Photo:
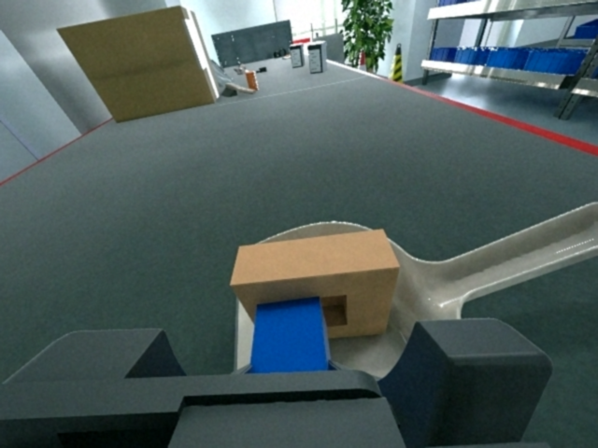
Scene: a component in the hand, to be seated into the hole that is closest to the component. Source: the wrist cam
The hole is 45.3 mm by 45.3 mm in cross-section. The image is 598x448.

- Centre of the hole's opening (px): [316, 314]
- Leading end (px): [293, 315]
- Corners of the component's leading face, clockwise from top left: [256, 304], [319, 295], [326, 325], [273, 331]
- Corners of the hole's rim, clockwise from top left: [281, 301], [346, 294], [347, 325], [292, 329]
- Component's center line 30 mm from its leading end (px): [294, 359]
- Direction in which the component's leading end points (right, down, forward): [-0.03, -0.65, 0.76]
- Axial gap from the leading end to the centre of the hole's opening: 0.8 mm
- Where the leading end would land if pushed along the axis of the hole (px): [293, 314]
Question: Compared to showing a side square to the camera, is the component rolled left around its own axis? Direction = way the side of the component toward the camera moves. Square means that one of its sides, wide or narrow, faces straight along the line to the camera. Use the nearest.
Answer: Yes
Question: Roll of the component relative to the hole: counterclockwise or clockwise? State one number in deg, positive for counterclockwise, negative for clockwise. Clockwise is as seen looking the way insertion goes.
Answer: 2
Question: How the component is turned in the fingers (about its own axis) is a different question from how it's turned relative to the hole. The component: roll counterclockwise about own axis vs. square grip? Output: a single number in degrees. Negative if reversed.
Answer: 12
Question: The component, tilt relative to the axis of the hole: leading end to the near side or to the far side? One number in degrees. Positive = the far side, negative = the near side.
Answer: 0
